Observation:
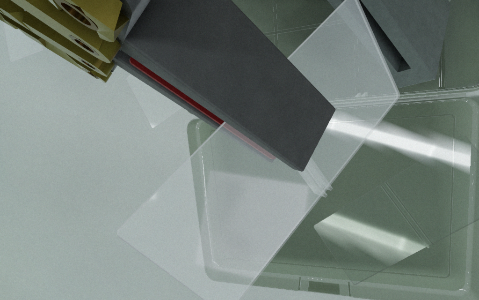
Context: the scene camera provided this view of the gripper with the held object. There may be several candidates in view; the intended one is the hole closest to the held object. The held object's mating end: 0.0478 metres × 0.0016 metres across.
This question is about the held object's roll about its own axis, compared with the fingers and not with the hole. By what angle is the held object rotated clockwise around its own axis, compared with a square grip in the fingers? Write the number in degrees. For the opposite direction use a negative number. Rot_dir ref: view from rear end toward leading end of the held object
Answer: 1
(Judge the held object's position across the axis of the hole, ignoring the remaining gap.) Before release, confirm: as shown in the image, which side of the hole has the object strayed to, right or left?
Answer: Right
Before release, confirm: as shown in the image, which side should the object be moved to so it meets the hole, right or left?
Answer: Left
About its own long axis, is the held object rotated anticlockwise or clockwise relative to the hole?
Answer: Clockwise
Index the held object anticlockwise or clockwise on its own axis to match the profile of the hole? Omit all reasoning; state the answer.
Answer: Anticlockwise
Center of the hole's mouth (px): (373, 30)
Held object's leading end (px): (378, 48)
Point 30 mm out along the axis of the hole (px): (355, 89)
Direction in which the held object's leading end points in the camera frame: [0.66, -0.71, 0.25]
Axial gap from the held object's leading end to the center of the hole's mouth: 9 mm
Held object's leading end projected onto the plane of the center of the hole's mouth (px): (383, 32)
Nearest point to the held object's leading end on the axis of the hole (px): (368, 47)
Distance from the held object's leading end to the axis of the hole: 4 mm
